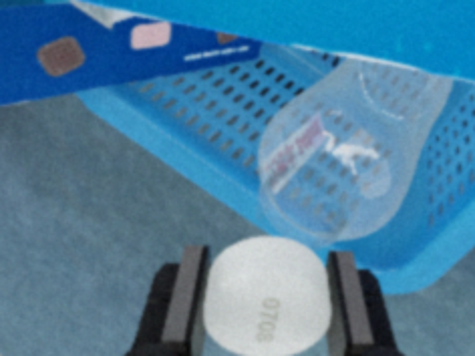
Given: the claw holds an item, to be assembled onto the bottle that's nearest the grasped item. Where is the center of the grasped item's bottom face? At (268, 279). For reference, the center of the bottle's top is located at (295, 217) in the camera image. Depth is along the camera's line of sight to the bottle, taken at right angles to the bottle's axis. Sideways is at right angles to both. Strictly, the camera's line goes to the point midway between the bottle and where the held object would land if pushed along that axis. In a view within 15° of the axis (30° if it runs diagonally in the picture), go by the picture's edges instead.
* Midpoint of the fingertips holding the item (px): (268, 284)
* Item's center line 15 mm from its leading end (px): (267, 316)
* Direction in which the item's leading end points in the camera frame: [-0.07, -0.60, 0.80]
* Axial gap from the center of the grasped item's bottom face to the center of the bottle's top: 20.4 mm
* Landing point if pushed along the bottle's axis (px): (293, 242)
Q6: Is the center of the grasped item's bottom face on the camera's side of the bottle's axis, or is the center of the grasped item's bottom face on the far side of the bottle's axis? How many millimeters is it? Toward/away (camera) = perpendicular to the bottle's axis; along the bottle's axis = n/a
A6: Far side, 9.7 mm
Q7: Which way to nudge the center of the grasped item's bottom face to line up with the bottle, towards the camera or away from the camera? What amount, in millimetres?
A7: Towards, 9.7 mm
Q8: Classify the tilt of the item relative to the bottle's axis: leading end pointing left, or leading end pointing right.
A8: Left
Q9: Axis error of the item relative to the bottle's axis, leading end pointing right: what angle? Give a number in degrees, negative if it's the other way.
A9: -22.3
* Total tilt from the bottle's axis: 24.3°
